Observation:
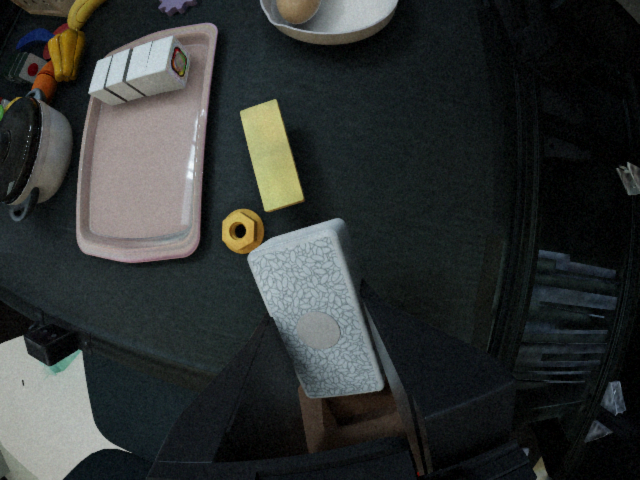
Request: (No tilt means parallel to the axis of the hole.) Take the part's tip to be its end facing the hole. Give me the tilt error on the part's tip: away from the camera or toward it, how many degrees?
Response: Toward the camera, 14°
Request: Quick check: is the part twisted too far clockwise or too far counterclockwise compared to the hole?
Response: clockwise
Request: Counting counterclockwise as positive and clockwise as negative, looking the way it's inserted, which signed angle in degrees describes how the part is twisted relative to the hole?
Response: -12°
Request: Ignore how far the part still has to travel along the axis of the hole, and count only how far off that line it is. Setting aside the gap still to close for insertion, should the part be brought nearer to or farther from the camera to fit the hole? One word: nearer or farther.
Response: nearer
